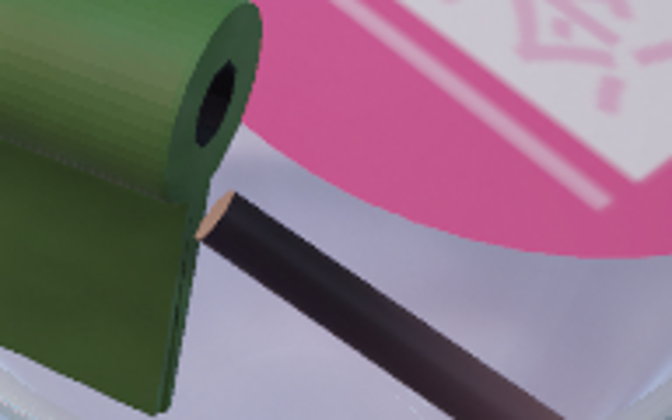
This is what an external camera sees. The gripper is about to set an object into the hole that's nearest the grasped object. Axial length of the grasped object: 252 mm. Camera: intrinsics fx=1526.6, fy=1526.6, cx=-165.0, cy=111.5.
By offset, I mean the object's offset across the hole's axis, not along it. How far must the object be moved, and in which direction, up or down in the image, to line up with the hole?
8.0 mm up

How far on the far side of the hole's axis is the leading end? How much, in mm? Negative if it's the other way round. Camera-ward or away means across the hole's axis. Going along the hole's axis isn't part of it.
-4.5

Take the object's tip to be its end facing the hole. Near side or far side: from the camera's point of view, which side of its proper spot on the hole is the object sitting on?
Near side

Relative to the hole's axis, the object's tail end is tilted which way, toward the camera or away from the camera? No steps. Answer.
away

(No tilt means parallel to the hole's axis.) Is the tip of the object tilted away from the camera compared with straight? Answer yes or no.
no

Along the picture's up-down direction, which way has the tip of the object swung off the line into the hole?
Upward

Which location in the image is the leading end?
(214, 214)

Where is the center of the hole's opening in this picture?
(215, 104)

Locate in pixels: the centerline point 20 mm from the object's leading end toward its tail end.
(435, 368)

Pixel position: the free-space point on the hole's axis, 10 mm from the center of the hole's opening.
(338, 147)

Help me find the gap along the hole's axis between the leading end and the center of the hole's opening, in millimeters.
4.3 mm

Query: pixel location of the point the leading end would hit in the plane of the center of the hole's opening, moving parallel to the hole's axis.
(162, 194)

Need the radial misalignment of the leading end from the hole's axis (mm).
9.2 mm
